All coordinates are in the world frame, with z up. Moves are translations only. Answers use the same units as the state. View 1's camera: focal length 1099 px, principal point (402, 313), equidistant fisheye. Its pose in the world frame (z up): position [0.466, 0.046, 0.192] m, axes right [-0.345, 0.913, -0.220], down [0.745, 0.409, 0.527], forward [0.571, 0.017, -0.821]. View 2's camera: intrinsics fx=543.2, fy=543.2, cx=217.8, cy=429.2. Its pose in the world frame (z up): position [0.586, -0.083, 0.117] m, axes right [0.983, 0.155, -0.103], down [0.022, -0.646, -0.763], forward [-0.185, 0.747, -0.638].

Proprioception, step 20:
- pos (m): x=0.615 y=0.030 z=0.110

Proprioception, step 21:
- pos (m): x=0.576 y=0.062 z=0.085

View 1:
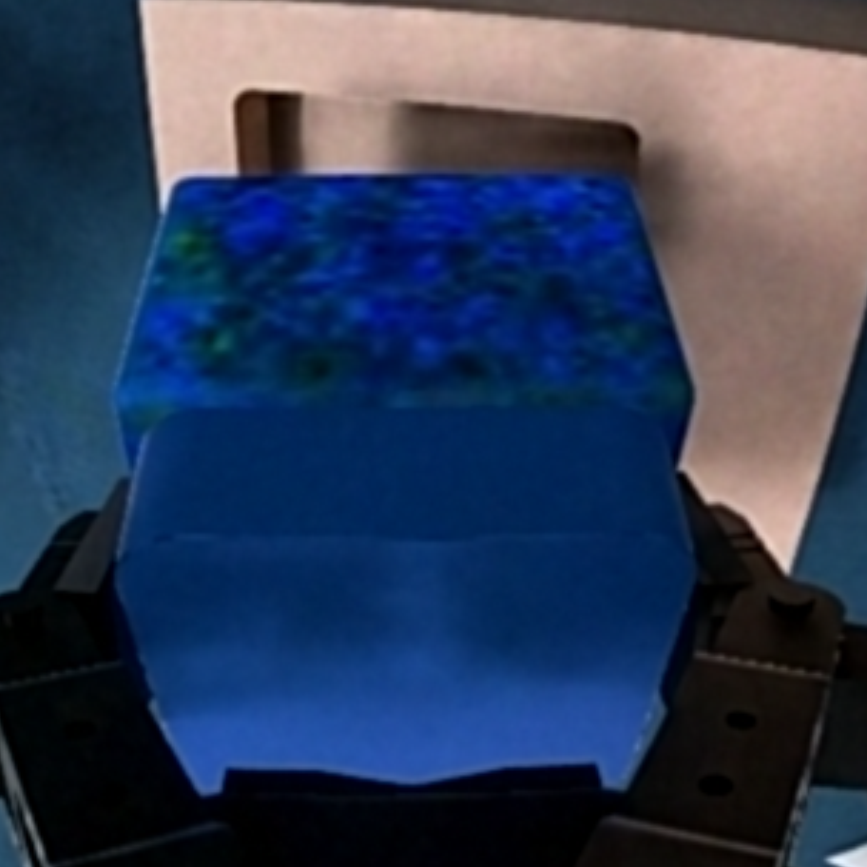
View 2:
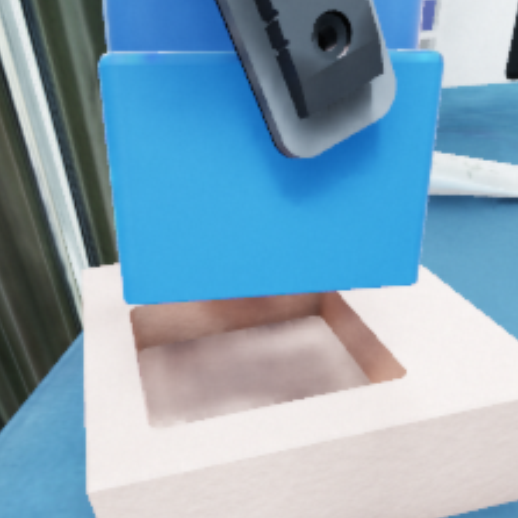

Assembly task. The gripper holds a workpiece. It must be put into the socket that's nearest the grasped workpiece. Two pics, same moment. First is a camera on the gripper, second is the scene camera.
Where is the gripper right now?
x=0.576 y=0.062 z=0.085
